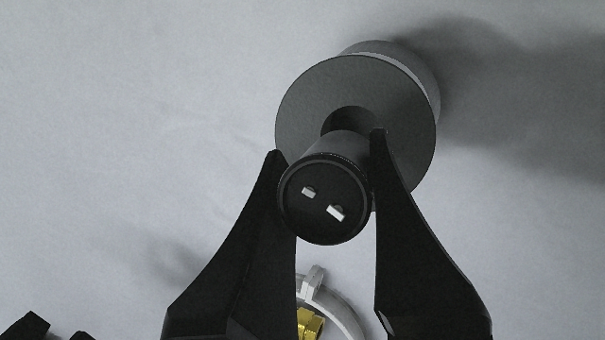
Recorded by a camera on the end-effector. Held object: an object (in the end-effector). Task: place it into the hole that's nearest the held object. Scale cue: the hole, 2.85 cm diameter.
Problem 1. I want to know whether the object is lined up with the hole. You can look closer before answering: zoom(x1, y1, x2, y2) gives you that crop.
zoom(270, 90, 430, 250)
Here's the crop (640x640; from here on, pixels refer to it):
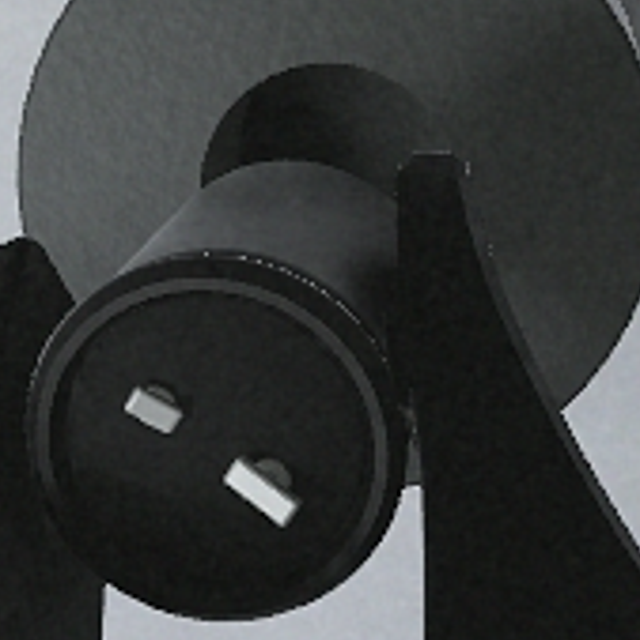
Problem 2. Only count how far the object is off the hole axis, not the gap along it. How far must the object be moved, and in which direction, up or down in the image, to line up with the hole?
4.6 mm up
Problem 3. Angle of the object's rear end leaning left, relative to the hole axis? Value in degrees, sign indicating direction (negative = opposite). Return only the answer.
0
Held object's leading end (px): [294, 299]
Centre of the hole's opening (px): [327, 191]
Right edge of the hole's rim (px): [459, 197]
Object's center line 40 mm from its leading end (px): [218, 431]
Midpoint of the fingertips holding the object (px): [250, 242]
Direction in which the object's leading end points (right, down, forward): [0.23, -0.26, 0.94]
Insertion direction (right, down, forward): [0.22, -0.26, 0.94]
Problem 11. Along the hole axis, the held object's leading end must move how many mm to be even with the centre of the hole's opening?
Can't tell exactly when looking along the axis: about 25 to 46 mm. A side view would help.
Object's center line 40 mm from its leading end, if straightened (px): [222, 431]
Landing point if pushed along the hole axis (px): [330, 232]
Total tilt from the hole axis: 0 degrees
